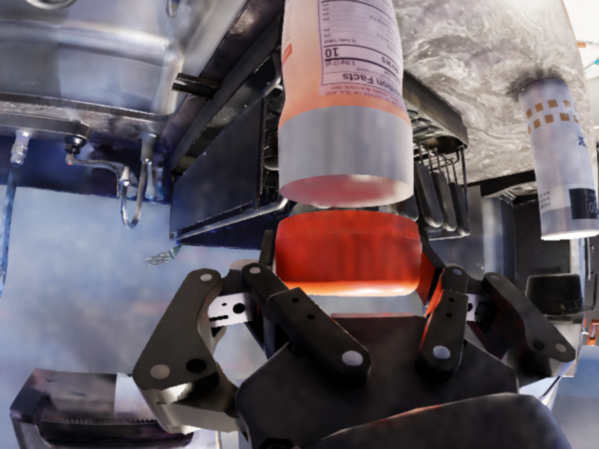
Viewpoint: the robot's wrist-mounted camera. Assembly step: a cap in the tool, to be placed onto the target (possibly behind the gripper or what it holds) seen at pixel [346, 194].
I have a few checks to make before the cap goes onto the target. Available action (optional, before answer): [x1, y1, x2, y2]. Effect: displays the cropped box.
[220, 110, 490, 380]
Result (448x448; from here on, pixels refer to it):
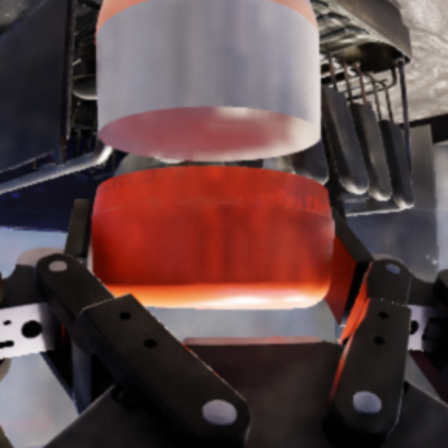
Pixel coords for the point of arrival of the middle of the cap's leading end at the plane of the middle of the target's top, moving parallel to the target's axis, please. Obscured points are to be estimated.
(212, 147)
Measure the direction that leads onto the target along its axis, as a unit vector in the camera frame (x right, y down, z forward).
[0.03, -0.99, 0.14]
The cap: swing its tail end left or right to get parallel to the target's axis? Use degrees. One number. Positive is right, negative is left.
0
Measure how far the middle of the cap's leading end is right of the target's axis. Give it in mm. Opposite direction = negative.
0.9
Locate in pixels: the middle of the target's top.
(209, 140)
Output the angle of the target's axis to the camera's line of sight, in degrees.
76
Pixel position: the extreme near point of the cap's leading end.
(212, 165)
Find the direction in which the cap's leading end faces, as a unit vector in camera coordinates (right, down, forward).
[0.04, -0.98, 0.21]
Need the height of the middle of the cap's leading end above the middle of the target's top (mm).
15.2
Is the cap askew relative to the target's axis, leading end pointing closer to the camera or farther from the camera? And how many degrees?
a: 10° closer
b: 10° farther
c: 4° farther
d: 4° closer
c
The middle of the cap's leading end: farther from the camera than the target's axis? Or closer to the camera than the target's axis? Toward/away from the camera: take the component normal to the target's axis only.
Farther
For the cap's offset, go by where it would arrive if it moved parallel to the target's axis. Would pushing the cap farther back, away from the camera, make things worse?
Yes
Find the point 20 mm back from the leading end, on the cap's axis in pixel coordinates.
(211, 259)
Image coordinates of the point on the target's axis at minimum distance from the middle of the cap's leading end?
(209, 191)
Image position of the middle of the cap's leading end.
(212, 195)
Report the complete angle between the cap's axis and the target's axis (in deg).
4
